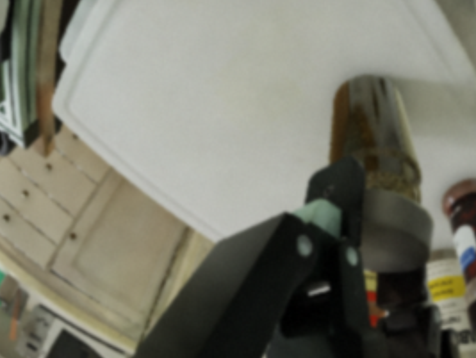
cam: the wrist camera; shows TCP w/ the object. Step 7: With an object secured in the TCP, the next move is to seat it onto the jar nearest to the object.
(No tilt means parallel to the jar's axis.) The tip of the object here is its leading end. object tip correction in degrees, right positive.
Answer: -14
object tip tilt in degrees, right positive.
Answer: 14
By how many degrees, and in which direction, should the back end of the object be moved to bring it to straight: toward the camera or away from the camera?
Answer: 8°, toward the camera
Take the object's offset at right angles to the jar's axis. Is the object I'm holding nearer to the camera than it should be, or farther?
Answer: It's nearer than it should be.
